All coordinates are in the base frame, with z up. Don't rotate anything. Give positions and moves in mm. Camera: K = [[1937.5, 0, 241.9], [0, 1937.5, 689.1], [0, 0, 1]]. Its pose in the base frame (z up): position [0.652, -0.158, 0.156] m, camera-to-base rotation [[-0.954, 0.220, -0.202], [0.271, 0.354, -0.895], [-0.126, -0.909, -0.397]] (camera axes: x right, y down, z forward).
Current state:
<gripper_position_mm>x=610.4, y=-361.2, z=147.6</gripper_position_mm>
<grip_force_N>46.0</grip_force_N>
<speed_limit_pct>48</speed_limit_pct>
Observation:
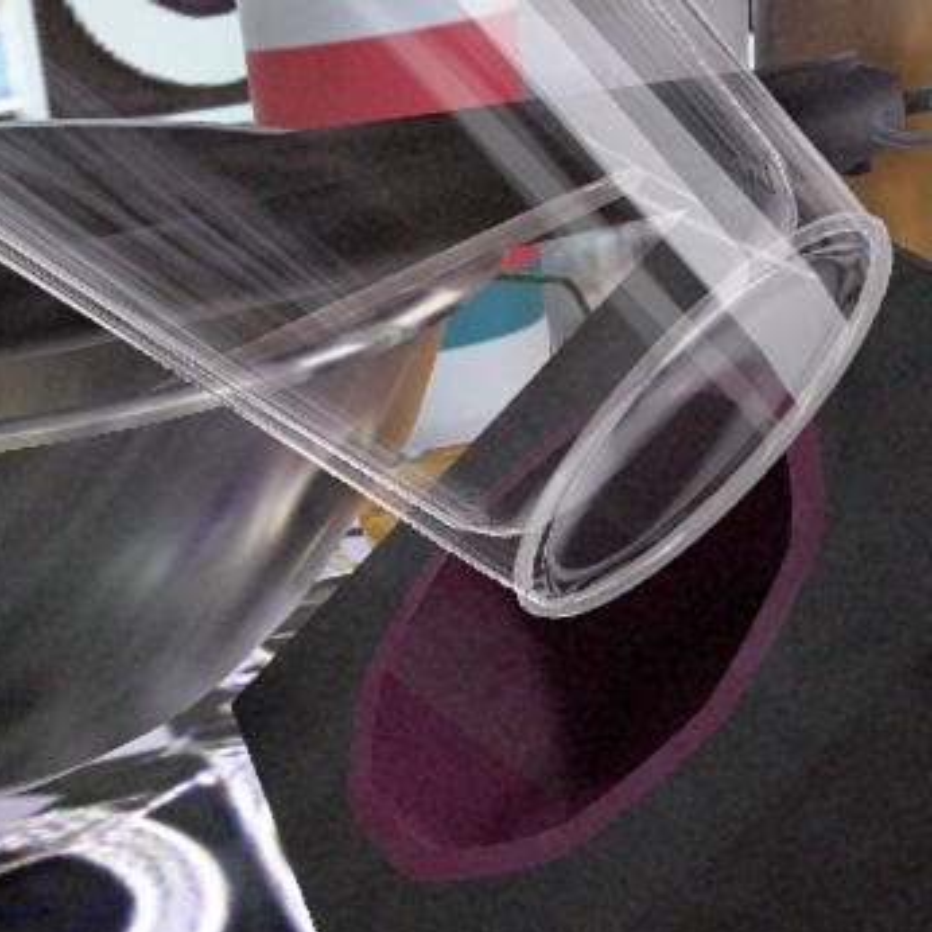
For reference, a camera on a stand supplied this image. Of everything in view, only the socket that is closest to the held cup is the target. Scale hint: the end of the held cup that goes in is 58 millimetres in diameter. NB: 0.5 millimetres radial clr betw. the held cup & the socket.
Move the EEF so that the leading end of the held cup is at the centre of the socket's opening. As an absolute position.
x=623.6, y=-367.5, z=127.1

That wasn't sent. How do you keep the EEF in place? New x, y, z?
x=610.4, y=-361.2, z=147.6
